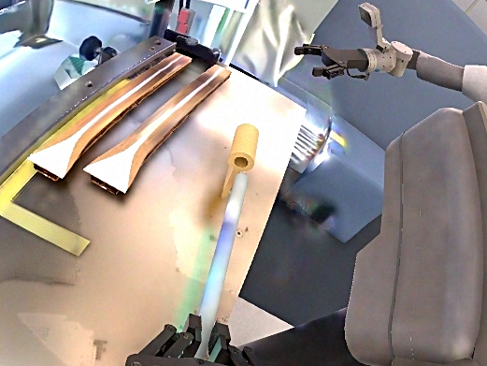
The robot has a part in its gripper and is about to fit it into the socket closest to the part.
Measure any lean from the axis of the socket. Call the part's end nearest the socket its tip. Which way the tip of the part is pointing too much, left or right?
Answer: It points too much to the right.
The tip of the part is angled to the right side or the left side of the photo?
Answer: It is angled to the right side.
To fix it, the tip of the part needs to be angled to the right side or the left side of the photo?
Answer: It needs to be angled to the left side.
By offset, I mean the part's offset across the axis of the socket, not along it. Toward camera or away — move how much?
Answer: 9.1 mm toward the camera.
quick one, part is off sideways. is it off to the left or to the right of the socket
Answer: to the right
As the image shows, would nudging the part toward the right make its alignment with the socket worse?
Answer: Yes
